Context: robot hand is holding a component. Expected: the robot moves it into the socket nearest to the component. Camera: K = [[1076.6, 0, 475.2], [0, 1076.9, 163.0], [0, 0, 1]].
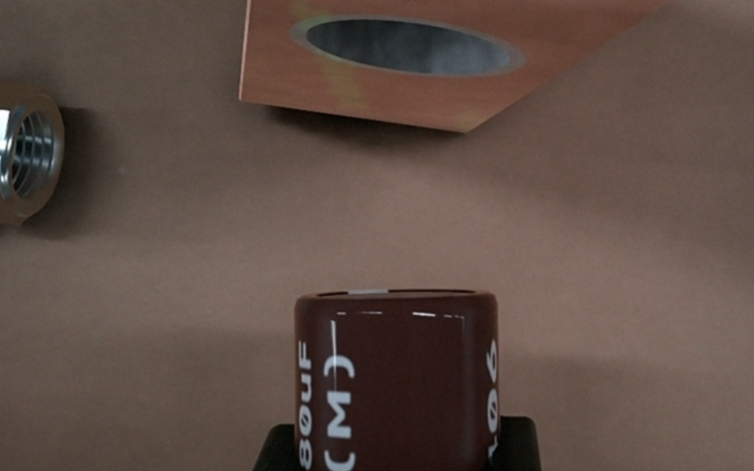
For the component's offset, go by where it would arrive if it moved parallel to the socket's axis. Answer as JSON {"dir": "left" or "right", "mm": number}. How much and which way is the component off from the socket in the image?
{"dir": "right", "mm": 2}

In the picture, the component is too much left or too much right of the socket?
Too much right

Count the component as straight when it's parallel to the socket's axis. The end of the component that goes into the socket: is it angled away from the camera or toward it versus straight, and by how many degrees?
Toward the camera, 4°

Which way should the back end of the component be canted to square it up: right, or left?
It should be canted left.
